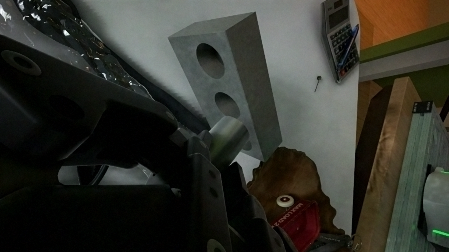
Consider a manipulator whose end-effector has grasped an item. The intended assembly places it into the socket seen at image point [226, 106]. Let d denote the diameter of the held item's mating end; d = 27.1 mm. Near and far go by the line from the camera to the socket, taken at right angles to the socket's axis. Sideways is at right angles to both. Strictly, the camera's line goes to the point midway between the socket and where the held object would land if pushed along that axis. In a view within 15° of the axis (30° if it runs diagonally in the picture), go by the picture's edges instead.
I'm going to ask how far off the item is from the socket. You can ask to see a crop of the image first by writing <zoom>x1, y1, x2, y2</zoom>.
<zoom>170, 60, 330, 220</zoom>
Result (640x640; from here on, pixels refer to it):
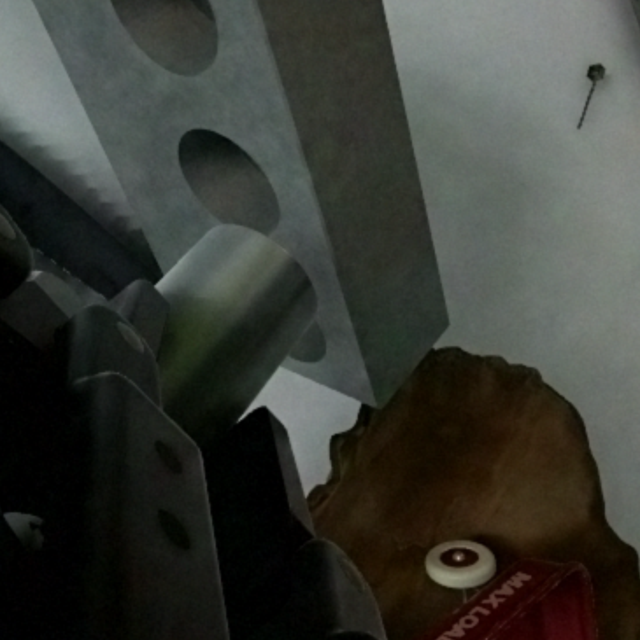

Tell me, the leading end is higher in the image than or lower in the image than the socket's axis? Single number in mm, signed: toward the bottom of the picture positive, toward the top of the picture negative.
+18.4

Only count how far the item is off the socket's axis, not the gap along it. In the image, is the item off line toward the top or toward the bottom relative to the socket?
Toward the bottom

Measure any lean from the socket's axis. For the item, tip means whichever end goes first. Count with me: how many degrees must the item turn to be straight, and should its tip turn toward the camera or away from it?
4 degrees, toward the camera.

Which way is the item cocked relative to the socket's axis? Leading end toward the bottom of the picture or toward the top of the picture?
Up

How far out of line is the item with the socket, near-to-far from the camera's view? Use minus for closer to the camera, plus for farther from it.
-15.0 mm

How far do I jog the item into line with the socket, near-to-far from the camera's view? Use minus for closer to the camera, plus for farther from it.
+15.0 mm

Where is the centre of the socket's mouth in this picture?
(227, 185)

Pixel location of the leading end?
(260, 276)

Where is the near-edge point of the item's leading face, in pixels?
(291, 252)

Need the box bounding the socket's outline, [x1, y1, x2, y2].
[177, 128, 279, 237]

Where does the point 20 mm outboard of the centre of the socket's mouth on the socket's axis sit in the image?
(165, 240)

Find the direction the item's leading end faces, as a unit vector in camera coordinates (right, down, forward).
[0.58, -0.64, 0.50]

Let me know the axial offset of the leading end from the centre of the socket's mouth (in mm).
17.6 mm

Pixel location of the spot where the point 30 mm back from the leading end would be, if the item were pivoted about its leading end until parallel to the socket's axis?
(154, 381)

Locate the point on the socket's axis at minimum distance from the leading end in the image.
(173, 233)

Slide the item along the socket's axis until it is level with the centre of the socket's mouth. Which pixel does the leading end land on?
(314, 222)
